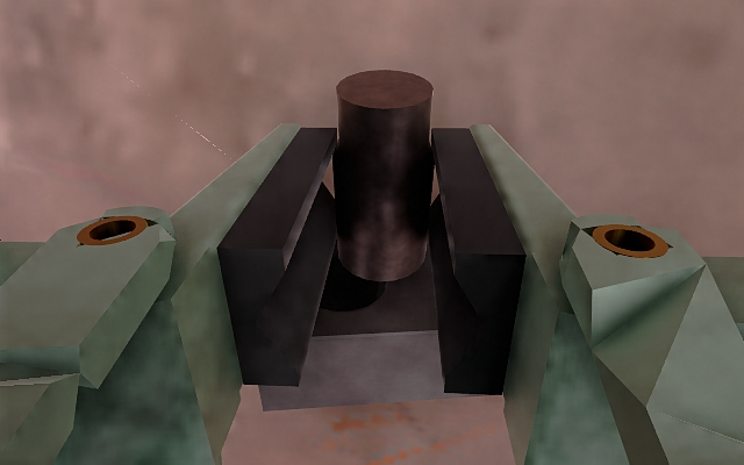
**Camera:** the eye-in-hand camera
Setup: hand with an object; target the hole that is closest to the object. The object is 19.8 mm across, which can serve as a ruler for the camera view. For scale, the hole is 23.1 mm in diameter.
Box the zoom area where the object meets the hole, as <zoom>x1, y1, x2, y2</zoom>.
<zoom>190, 30, 560, 400</zoom>
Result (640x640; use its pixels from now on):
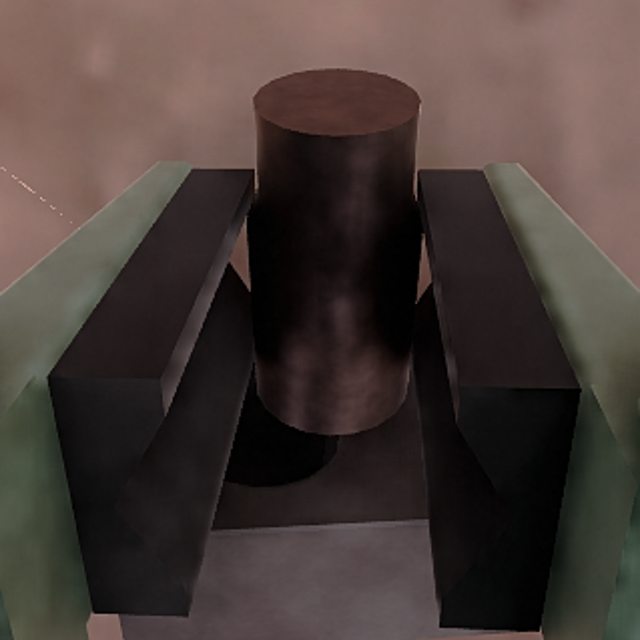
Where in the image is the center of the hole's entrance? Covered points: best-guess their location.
[262, 419]
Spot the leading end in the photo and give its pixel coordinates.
[331, 380]
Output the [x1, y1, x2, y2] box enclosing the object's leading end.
[256, 333, 408, 435]
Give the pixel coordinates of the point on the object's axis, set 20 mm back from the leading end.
[334, 251]
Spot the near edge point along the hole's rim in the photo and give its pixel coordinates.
[254, 487]
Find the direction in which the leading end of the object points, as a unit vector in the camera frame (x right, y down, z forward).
[0.00, 0.77, 0.64]
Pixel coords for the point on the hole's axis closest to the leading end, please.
[263, 373]
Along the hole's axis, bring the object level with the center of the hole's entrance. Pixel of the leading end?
[326, 426]
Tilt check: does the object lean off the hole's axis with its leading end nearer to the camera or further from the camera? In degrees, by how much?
3° nearer
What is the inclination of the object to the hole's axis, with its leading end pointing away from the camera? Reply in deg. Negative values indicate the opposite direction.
-3
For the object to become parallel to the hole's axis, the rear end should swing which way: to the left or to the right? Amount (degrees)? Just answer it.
4° right
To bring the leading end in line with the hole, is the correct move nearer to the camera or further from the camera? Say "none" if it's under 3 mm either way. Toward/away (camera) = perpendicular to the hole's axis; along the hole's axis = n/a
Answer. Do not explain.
none
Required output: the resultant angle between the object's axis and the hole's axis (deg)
5
